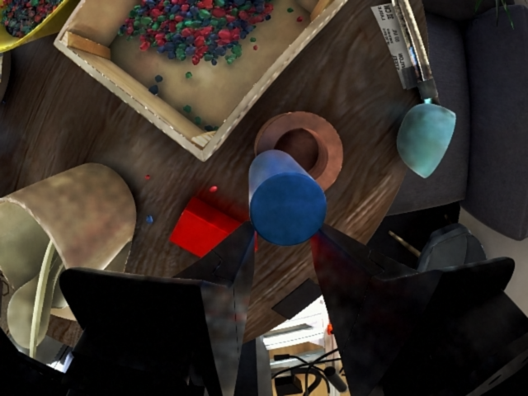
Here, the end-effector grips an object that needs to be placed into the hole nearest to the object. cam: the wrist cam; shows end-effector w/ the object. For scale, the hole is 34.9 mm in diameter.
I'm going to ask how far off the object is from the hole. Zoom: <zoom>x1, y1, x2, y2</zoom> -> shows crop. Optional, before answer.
<zoom>170, 80, 350, 260</zoom>
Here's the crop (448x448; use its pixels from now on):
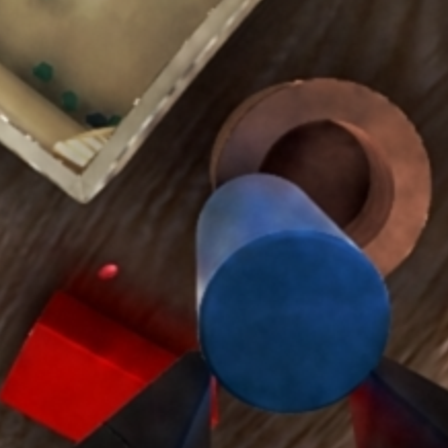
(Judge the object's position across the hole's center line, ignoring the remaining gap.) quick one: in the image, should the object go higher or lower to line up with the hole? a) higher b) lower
a
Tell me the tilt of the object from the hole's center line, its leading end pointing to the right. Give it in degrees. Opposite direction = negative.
0
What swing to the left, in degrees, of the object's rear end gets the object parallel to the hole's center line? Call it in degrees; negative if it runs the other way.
0
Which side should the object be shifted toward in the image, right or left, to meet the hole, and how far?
Right, 16.9 mm
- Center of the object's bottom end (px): (258, 234)
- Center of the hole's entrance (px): (326, 191)
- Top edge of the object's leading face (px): (259, 172)
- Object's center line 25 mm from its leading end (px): (270, 262)
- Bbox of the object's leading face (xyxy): [196, 173, 319, 292]
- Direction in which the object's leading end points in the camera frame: [-0.06, -0.32, 0.95]
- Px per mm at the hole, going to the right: 4.0
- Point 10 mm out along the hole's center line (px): (335, 198)
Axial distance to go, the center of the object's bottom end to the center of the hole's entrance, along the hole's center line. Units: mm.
Can't tell exactly from nearly end-on: about 0 to 10 mm. A look from the side would help.
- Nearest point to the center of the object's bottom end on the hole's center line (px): (329, 193)
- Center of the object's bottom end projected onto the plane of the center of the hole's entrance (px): (257, 231)
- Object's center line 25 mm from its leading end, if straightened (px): (269, 261)
